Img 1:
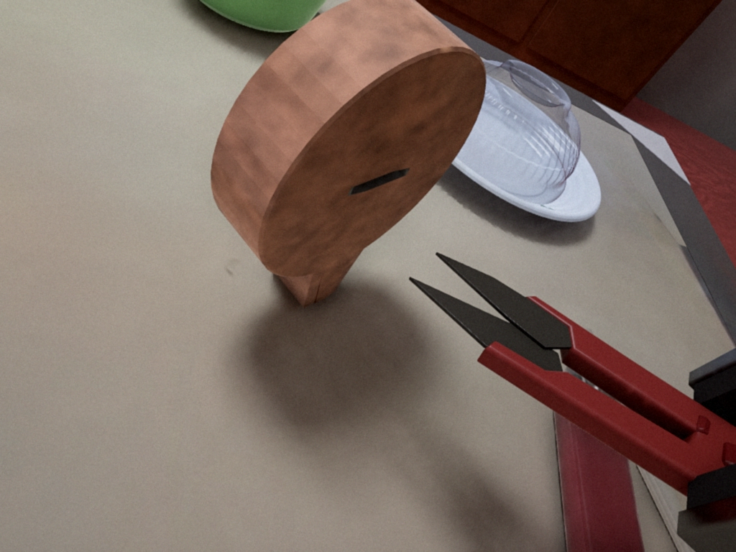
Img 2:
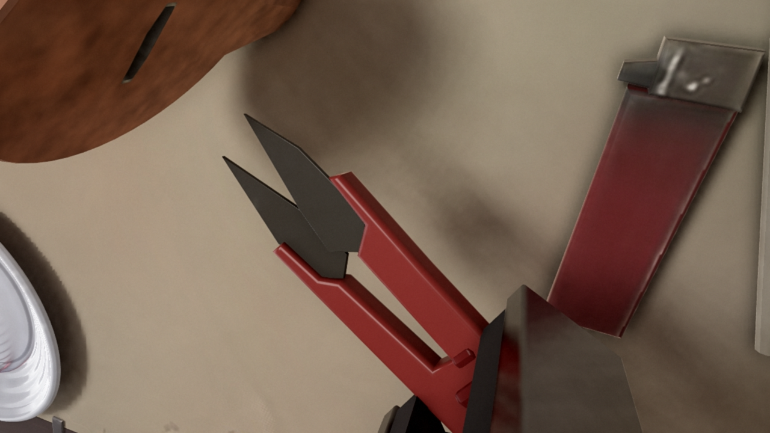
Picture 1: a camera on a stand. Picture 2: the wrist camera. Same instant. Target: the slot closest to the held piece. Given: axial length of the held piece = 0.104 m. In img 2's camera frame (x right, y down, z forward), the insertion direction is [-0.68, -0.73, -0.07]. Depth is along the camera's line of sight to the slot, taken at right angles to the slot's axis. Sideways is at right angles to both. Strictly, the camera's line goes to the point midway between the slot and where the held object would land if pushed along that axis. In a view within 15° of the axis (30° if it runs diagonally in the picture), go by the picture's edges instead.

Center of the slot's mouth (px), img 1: x=380, y=180
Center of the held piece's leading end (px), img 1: x=423, y=265
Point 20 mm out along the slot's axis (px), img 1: x=436, y=239
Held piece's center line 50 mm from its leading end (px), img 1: x=628, y=399
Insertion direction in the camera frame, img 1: [-0.64, -0.73, 0.26]
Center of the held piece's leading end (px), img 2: x=233, y=135
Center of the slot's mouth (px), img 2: x=147, y=44
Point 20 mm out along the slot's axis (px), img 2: x=220, y=122
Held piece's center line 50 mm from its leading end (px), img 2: x=400, y=313
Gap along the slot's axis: 22 mm
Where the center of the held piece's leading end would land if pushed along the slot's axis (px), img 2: x=158, y=54
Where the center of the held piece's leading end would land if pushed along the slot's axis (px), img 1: x=362, y=199
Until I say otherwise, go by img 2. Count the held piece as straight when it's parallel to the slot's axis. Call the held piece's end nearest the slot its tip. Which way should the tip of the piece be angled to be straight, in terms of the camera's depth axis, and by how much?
Toward the camera, 13.7°
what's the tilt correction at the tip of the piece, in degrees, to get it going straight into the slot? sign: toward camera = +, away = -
+13.7°
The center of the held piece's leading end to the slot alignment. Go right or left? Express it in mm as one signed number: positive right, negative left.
0
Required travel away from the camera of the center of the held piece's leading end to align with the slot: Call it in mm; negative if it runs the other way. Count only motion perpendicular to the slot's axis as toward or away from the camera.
-6
